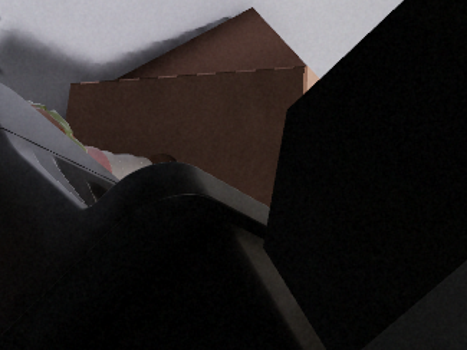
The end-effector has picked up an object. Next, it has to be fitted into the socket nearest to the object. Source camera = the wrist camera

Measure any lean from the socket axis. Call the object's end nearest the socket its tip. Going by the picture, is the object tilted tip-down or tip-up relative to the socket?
tip-up
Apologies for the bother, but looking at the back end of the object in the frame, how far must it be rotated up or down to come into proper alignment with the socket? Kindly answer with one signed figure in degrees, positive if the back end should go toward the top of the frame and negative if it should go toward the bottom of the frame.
+11.5°
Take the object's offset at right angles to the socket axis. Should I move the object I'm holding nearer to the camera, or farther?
I should move it farther.
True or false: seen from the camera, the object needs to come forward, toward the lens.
False
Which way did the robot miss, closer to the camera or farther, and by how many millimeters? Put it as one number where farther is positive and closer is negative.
-2.8 mm
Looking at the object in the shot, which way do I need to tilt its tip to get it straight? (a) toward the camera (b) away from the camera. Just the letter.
a
